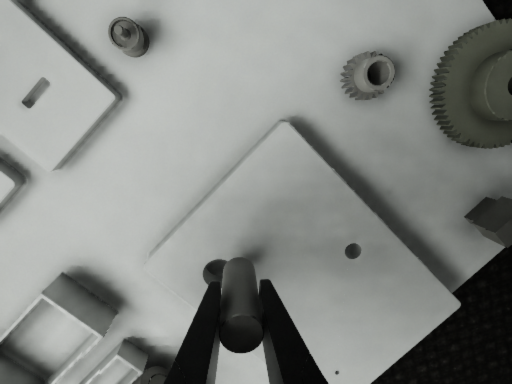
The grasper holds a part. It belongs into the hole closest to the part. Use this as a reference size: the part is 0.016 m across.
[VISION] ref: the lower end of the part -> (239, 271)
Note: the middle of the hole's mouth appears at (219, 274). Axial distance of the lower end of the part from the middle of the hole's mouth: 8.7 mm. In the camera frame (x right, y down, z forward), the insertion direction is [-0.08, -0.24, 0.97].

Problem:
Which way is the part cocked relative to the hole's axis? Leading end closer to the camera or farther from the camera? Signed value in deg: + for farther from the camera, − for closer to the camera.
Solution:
2
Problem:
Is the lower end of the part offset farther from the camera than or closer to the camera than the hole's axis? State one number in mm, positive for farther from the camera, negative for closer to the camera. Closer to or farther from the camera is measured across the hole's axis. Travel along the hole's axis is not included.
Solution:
-6
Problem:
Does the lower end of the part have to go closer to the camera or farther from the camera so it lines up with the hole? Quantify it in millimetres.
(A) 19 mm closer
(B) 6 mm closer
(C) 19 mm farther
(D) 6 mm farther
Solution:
D
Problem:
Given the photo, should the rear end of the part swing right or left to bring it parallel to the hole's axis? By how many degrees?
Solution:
right, 1°
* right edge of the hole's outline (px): (234, 273)
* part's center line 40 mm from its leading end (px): (241, 318)
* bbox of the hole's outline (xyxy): [203, 259, 234, 288]
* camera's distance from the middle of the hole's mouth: 17.6 cm
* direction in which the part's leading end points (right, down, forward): [-0.07, -0.21, 0.98]
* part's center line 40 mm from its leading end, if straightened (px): (241, 321)
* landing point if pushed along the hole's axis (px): (238, 263)
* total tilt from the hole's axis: 2°
